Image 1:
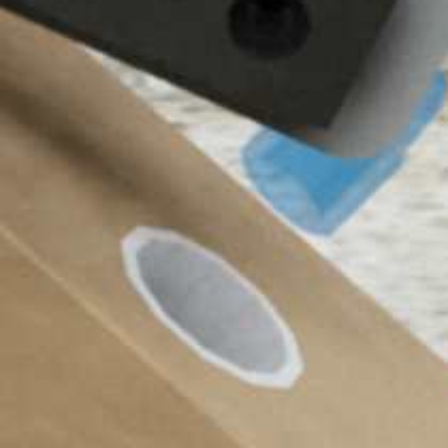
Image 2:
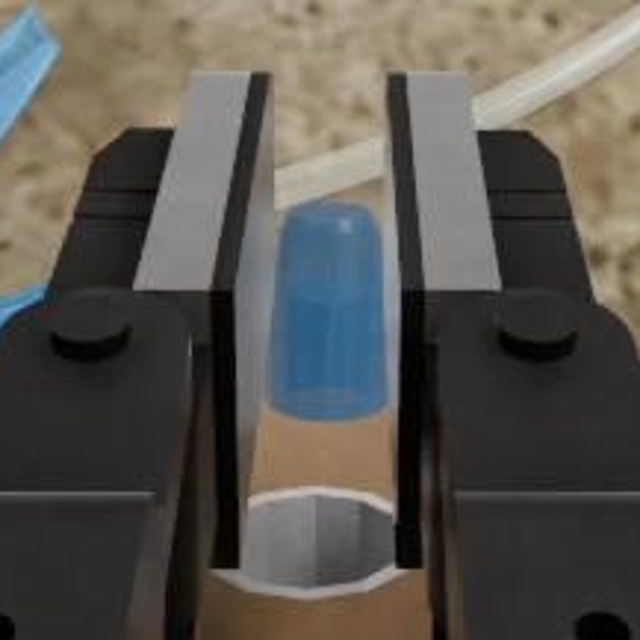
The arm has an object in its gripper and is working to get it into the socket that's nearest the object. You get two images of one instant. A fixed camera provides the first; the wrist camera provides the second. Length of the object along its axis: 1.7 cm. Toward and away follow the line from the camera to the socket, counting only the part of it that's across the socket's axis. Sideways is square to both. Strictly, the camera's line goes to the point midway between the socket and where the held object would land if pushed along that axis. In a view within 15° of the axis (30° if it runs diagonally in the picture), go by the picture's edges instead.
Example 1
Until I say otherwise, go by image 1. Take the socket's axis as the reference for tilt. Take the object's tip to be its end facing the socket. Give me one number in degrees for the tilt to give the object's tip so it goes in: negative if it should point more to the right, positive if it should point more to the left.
-4.3°
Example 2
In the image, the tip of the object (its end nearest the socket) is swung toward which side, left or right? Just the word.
left
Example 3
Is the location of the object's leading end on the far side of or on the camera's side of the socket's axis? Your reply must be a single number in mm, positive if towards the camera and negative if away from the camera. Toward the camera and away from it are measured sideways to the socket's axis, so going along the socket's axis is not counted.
2
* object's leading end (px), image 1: [286, 191]
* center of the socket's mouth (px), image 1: [212, 305]
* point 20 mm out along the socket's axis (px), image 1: [347, 148]
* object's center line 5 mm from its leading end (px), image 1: [324, 154]
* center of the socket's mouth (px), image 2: [311, 539]
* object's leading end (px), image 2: [327, 401]
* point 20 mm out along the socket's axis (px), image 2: [309, 327]
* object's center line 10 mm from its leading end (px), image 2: [329, 289]
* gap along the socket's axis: 14 mm
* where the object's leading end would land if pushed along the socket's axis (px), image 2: [328, 550]
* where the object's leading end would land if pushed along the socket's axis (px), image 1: [193, 300]
